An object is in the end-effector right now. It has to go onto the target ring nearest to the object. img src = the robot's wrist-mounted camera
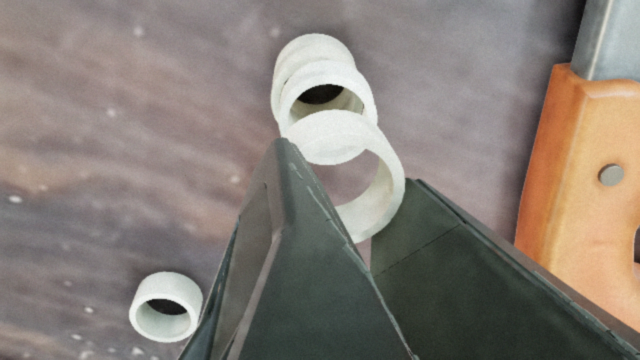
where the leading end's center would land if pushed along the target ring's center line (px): (326, 113)
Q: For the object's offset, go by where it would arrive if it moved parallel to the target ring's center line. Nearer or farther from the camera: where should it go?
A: farther
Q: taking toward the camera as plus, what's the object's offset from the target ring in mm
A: +2.0 mm
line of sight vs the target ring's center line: 24 degrees
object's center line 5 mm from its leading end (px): (336, 179)
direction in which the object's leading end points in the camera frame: [-0.15, -0.48, 0.86]
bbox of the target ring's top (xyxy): [278, 74, 377, 165]
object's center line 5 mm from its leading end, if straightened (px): (332, 180)
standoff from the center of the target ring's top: 22.7 mm
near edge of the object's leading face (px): (326, 109)
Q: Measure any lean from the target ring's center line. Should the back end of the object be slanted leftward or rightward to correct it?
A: It should be slanted leftward.
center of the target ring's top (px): (328, 122)
